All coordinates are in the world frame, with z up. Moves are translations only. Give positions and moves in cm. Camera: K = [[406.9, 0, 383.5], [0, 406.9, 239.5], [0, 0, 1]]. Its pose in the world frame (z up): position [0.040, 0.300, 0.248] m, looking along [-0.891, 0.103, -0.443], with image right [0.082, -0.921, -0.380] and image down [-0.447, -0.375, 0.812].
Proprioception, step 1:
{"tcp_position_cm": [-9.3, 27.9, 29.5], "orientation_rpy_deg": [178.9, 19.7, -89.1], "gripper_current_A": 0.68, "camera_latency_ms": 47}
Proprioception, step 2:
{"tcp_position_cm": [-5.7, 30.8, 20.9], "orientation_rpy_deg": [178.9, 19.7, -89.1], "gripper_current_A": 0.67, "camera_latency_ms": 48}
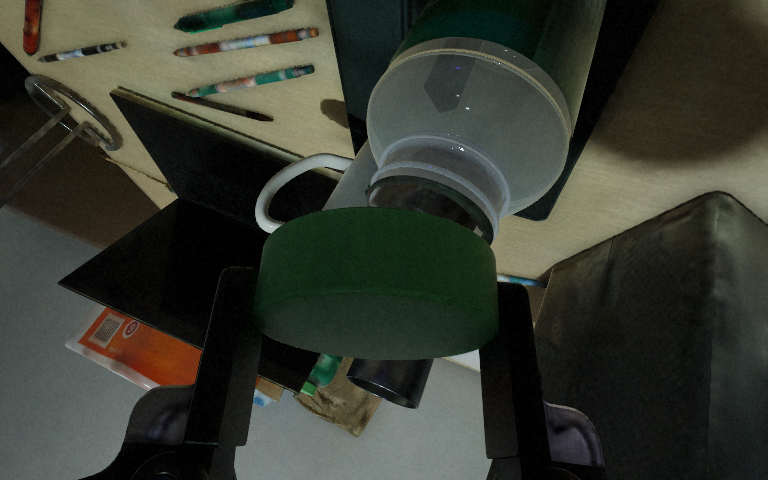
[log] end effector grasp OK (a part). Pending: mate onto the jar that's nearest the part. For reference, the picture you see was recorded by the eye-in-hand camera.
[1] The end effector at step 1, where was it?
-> [-9.3, 27.9, 29.5]
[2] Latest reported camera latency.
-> 48 ms
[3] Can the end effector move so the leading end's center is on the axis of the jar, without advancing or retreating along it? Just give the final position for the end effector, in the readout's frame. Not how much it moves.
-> [-8.5, 30.2, 20.9]
